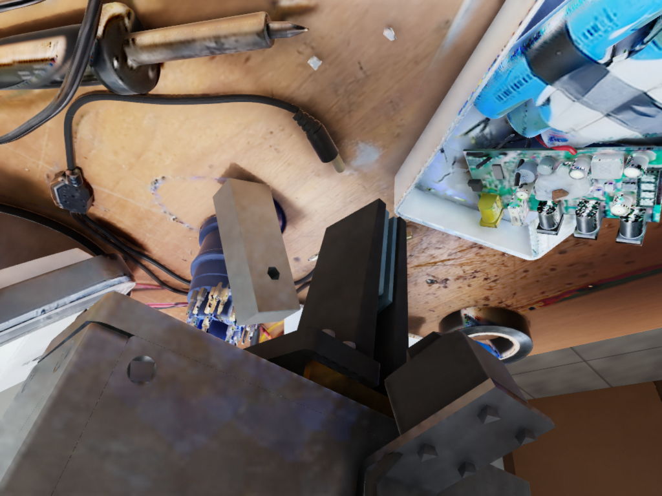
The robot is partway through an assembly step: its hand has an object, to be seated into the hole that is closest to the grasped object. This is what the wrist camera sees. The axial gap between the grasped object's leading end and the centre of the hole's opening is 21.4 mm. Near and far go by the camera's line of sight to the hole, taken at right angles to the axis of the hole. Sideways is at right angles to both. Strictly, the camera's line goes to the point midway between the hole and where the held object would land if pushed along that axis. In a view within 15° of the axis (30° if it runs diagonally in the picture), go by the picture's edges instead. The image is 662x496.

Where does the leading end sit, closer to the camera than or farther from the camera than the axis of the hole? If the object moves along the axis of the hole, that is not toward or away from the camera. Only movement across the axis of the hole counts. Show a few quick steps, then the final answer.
Leading end at x=308, y=260, hole at x=273, y=273
Gap along the axis ≈ 21.4 mm
Pushed straight in, it lands at x=283, y=277
Its miss has a component of 5.2 px farther from the camera
Scale that way ≈ 1.51 px/mm
Offset = 5.2 / 1.51 = 3.4 mm
=> Farther
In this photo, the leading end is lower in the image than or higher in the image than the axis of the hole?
Lower
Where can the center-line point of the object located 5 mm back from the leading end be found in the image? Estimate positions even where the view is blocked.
x=315, y=257
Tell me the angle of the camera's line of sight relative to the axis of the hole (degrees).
41°
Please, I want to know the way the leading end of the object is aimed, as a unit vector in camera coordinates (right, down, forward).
[-0.68, 0.35, 0.64]
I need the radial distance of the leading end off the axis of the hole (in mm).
5.8 mm
